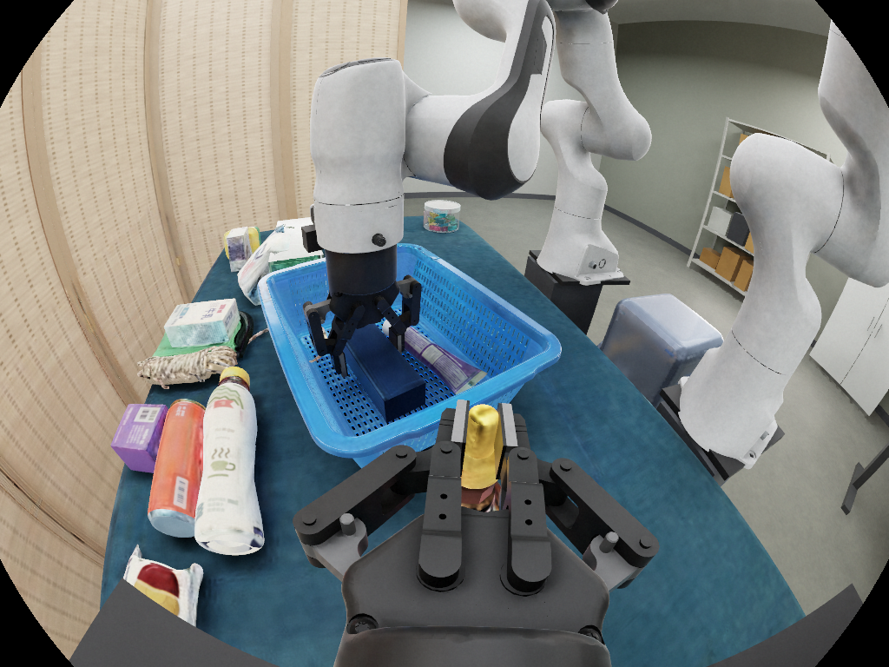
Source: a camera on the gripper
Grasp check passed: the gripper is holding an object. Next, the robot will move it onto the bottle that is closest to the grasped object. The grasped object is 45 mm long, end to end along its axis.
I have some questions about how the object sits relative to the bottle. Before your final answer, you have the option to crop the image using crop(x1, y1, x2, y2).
crop(400, 420, 530, 550)
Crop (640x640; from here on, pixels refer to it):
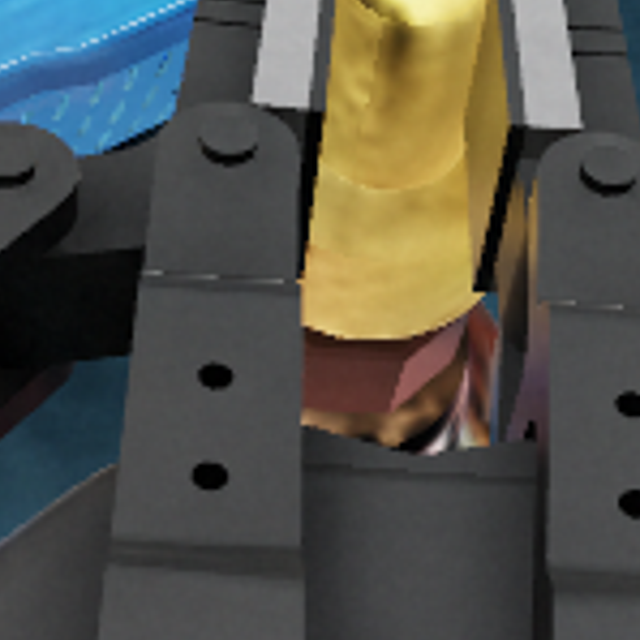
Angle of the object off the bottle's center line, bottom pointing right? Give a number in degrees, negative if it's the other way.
+1
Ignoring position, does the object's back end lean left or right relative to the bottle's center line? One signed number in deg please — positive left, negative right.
+1
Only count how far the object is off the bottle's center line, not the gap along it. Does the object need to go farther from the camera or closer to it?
Closer to the camera, by 4 mm.
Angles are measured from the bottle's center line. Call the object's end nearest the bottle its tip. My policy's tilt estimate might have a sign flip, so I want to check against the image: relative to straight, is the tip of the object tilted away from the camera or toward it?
The tip is tilted toward the camera.
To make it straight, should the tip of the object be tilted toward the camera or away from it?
The tip should be tilted 3° away from the camera.
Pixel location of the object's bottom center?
x=364, y=224
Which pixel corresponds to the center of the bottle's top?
x=357, y=261
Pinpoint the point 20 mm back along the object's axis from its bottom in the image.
x=385, y=122
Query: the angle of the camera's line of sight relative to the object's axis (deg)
36
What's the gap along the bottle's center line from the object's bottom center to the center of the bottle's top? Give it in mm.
2 mm
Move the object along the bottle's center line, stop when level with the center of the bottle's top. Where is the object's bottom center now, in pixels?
x=362, y=233
